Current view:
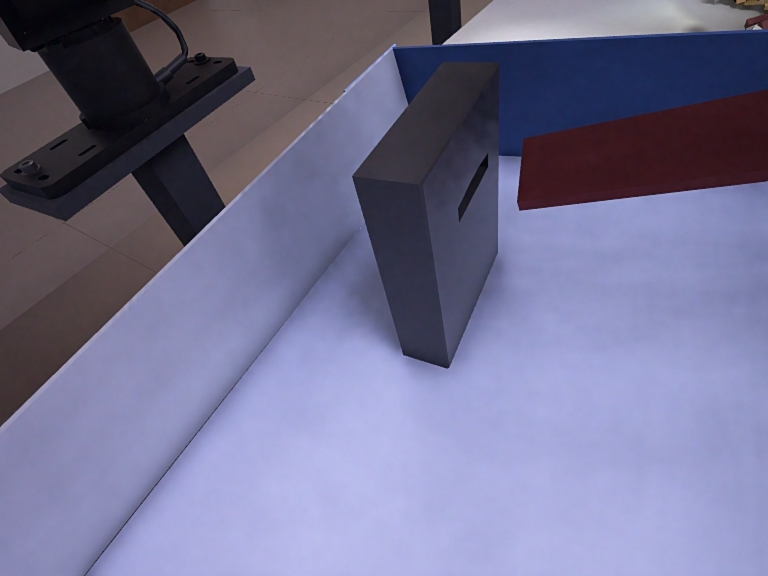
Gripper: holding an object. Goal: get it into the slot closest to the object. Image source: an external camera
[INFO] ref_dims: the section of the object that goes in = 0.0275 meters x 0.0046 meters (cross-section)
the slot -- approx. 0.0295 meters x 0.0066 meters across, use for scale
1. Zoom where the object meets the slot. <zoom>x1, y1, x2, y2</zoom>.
<zoom>358, 0, 768, 410</zoom>
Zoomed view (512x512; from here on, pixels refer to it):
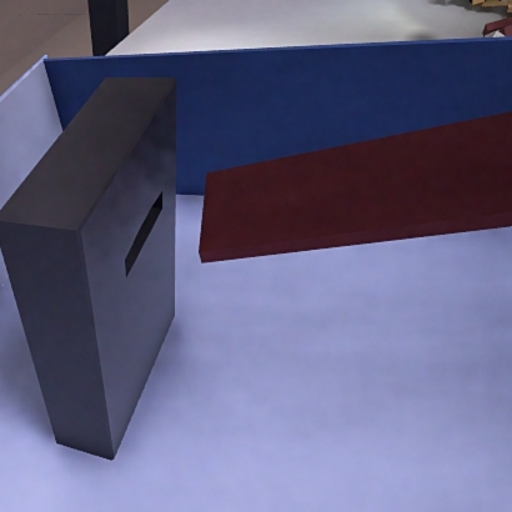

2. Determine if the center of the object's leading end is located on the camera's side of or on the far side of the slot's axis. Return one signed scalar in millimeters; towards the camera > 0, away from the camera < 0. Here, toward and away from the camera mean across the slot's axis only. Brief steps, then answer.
Leading end at (203, 216), slot at (145, 230)
Gap along the axis ≈ 12.8 mm
Pushed straight in, it lands at (153, 210)
Its miss has a component of 5.3 px away from the camera
Scale that way ≈ 1.06 px/mm
Offset = 5.3 / 1.06 = 5.0 mm
So: -5.0

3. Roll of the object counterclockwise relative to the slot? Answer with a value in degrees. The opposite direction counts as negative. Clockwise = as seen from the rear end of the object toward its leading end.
10

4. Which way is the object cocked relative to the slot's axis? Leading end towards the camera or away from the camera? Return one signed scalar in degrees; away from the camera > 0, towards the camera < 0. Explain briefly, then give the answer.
If it were straight, the object would be seen about 80° from end-on
It's seen about 80° from end-on
Its rear end leans 80 - 80 = 0°
So: 0

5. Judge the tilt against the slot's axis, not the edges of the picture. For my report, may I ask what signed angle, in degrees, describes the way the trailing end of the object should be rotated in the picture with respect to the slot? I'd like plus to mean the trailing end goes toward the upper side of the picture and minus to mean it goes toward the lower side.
-15°

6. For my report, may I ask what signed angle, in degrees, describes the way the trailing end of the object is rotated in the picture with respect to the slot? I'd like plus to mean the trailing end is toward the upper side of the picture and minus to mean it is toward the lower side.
+15°
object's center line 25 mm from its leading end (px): (317, 197)
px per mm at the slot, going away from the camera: 1.1
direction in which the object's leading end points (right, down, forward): [-0.88, 0.04, 0.48]
